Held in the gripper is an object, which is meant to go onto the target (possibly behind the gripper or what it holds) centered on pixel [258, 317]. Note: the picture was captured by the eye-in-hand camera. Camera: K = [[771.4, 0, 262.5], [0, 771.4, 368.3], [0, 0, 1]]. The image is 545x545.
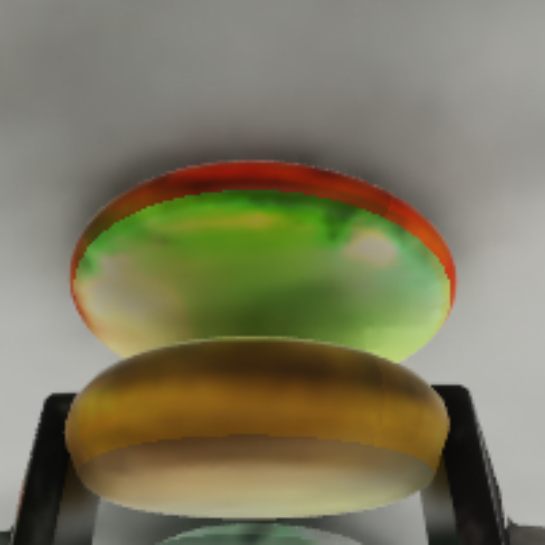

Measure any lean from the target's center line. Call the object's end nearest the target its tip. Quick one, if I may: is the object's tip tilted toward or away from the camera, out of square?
Toward

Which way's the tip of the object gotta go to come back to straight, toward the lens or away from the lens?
Away

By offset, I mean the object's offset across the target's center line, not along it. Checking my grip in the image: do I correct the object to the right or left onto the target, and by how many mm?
Left, 1.1 mm

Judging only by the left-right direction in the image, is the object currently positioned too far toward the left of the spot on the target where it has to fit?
No

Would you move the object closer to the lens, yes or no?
No

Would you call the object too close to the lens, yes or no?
Yes

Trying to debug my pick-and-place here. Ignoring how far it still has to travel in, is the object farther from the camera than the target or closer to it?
Closer
